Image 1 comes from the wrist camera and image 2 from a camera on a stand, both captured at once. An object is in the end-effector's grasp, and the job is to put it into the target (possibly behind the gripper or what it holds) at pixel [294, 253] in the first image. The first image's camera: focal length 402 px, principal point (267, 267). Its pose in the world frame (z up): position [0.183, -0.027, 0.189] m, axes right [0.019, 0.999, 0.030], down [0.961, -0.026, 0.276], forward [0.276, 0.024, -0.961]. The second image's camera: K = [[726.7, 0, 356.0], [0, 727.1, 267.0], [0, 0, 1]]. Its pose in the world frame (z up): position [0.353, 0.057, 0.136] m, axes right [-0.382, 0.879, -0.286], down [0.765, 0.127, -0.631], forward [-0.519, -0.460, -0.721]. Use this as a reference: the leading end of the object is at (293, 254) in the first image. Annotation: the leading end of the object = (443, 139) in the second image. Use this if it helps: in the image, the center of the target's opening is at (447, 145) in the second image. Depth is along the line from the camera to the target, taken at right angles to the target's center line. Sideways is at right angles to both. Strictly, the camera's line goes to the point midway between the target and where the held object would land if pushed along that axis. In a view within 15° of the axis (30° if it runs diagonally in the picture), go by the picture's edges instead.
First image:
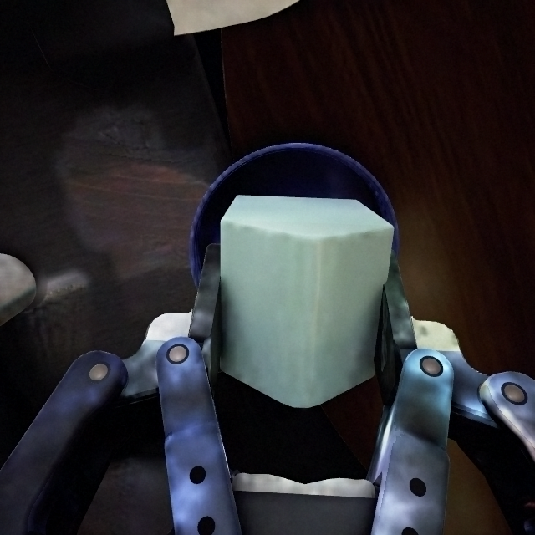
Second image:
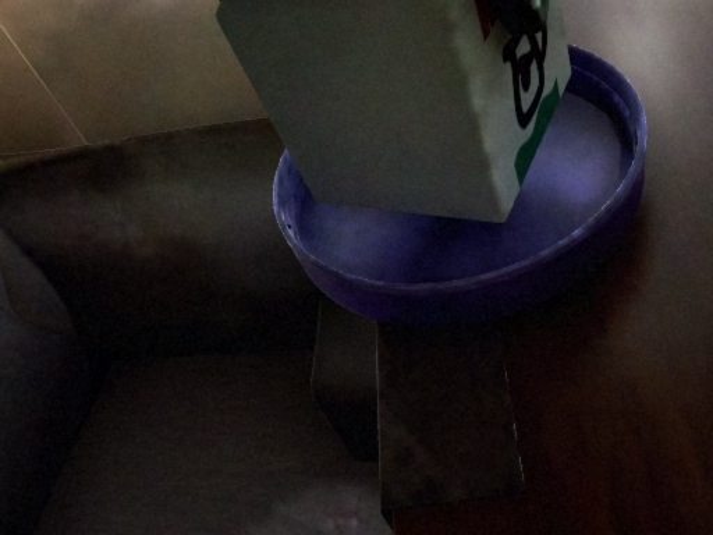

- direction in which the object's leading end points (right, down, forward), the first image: [0.02, -0.30, 0.95]
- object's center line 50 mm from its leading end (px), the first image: (299, 297)
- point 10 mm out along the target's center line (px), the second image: (439, 114)
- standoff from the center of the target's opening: 2.1 mm
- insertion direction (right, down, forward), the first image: [-0.03, -0.28, 0.96]
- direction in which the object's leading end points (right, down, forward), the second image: [0.34, 0.62, 0.71]
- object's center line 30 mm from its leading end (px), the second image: (408, 38)

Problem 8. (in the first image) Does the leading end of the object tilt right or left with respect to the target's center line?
right
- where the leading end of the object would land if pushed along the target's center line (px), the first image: (292, 253)
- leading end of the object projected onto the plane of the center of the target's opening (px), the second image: (444, 145)
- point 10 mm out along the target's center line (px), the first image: (296, 259)
